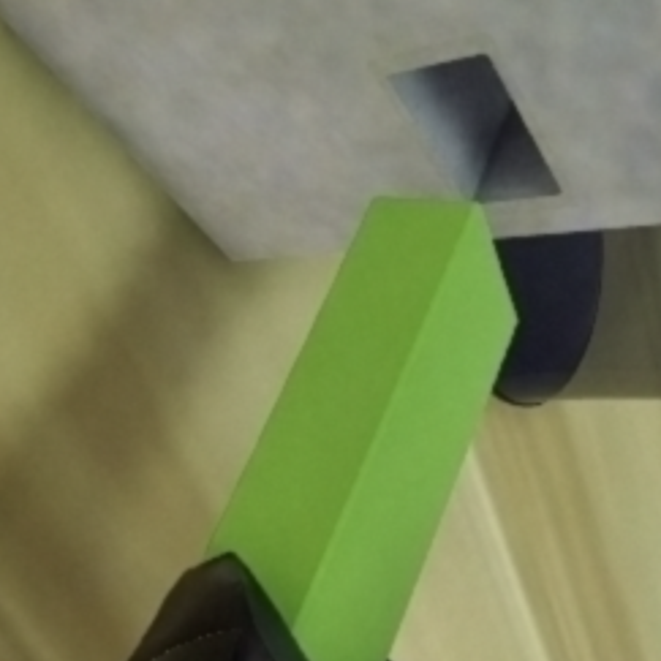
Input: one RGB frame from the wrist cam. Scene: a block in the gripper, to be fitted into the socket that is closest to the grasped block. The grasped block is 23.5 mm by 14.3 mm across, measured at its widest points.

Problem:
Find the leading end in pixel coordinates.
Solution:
(450, 259)
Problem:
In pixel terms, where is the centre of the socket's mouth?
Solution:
(476, 136)
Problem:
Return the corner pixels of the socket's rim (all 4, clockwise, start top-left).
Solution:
(384, 75), (486, 52), (563, 194), (468, 205)
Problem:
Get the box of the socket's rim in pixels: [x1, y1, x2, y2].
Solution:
[384, 52, 563, 205]
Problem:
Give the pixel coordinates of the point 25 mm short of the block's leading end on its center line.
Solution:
(381, 421)
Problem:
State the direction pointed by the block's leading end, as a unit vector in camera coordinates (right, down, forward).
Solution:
[0.37, -0.86, 0.35]
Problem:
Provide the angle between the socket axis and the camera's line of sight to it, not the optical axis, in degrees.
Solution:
50
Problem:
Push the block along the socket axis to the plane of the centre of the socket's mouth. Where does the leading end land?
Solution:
(491, 161)
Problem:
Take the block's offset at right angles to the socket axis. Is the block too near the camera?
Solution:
No
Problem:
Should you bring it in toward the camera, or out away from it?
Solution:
In toward the camera
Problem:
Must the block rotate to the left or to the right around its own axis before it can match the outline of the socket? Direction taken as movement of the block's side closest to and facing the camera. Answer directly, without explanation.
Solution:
left
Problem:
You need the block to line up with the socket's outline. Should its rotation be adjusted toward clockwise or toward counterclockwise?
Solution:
It should be adjusted toward counterclockwise.
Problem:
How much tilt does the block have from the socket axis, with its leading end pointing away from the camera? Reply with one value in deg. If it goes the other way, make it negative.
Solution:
+1
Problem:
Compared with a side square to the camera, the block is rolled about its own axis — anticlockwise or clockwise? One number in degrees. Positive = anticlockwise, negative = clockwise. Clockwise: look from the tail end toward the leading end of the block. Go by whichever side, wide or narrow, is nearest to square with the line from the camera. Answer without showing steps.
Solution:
+29
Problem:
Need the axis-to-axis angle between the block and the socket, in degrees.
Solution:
1
